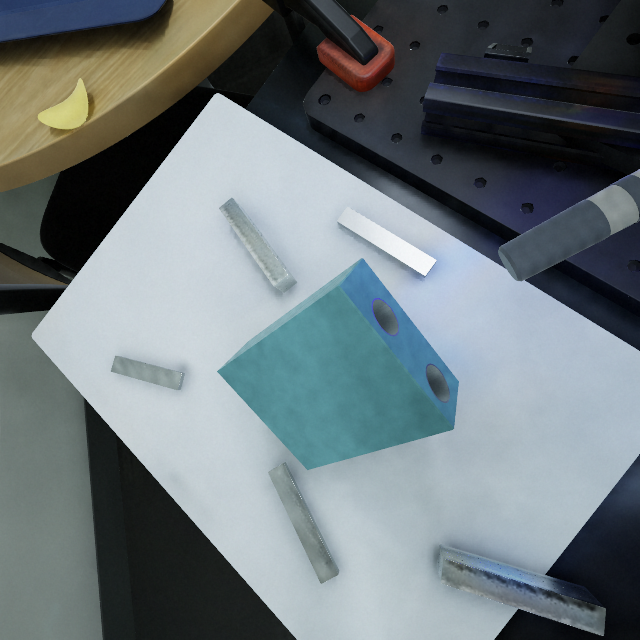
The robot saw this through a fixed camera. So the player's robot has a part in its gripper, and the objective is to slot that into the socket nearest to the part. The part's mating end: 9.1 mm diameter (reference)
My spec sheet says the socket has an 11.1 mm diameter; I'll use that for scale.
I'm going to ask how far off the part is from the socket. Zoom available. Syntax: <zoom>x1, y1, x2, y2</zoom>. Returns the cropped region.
<zoom>290, 90, 640, 440</zoom>
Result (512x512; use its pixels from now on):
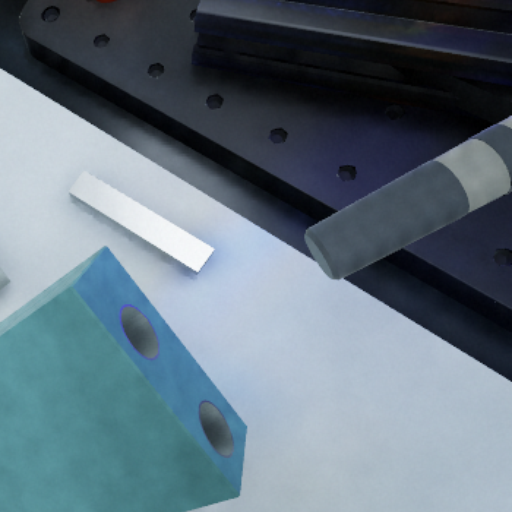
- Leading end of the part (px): x=318, y=257
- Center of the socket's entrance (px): x=140, y=331
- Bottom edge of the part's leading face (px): x=334, y=282
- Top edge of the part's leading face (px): x=302, y=231
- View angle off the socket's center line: 63.1°
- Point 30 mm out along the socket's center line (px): x=290, y=247
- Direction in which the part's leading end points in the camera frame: [-0.81, 0.48, 0.35]
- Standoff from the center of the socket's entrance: 32.7 mm
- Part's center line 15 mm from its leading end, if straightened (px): x=428, y=197
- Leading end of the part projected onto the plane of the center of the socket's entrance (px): x=148, y=347
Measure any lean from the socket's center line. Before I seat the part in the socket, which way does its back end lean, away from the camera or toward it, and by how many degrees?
Away from the camera, by 16.2 degrees.
